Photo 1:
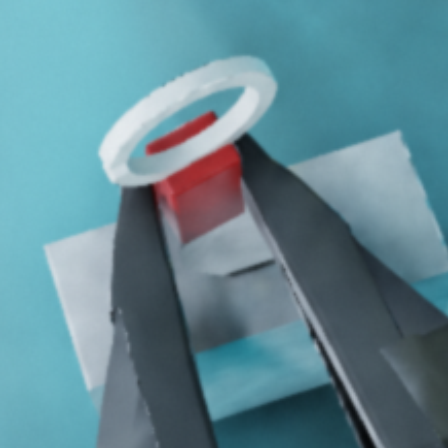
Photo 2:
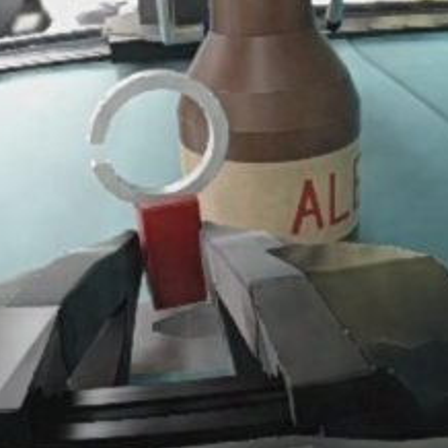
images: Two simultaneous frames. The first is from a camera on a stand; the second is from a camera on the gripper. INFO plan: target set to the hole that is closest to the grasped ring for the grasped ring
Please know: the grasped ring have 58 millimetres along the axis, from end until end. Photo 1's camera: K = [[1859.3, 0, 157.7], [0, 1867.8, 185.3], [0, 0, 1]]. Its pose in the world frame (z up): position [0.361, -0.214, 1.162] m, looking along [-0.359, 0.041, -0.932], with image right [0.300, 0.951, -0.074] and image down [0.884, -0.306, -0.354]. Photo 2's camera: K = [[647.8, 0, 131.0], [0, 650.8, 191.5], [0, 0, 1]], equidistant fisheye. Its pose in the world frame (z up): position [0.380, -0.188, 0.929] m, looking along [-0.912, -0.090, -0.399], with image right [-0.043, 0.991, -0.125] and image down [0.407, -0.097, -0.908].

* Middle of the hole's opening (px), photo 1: (256, 236)
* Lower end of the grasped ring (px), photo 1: (201, 205)
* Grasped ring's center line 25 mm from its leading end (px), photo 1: (194, 158)
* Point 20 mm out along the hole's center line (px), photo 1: (253, 199)
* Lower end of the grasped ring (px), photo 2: (177, 296)
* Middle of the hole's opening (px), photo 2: (211, 321)
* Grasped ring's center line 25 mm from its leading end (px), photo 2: (166, 208)
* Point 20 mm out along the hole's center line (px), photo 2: (205, 250)
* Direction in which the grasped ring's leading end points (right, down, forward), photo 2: [0.13, 0.90, 0.42]
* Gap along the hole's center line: 0.003 m
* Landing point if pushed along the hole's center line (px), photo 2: (178, 305)
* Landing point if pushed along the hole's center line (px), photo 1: (202, 210)

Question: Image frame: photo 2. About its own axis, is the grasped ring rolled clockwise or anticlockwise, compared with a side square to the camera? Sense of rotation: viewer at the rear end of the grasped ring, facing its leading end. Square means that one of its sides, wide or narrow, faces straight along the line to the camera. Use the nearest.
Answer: Anticlockwise

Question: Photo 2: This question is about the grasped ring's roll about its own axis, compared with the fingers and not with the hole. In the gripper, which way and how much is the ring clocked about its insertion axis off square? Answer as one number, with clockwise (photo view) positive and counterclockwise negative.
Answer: -9°

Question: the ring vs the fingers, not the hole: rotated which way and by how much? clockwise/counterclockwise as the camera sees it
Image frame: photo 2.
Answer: counterclockwise, 9°

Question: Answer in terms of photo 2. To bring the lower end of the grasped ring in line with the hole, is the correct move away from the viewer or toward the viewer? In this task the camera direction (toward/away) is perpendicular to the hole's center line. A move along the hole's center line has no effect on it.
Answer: Toward

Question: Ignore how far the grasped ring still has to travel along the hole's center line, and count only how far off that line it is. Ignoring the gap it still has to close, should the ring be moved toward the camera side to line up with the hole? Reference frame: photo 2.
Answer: Yes

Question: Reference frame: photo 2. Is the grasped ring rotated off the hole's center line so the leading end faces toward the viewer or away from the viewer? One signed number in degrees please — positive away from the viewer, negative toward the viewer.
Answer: 1

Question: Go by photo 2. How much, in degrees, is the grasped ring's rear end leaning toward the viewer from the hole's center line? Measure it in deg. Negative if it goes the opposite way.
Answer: 1

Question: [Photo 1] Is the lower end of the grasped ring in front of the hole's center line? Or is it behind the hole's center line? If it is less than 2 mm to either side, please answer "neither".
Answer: Behind

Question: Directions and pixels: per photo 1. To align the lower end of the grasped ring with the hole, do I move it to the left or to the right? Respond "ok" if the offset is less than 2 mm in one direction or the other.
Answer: Right
